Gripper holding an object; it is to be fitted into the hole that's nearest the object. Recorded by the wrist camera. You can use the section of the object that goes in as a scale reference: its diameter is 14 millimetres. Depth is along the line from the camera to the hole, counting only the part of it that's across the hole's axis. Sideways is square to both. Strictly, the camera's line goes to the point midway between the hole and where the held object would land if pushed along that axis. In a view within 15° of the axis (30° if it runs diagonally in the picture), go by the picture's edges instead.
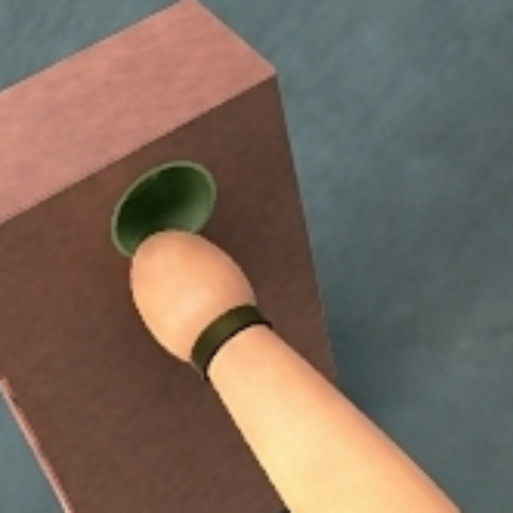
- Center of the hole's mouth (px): (164, 211)
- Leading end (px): (149, 244)
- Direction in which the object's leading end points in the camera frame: [-0.60, -0.59, 0.54]
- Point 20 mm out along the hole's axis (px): (242, 301)
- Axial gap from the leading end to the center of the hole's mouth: 0.7 mm
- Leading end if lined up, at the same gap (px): (167, 214)
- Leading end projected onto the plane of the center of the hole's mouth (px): (147, 241)

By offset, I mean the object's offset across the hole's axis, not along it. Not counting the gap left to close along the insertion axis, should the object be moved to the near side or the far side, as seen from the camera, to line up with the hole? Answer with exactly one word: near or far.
near

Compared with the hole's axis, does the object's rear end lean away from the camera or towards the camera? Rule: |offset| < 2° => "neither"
Away
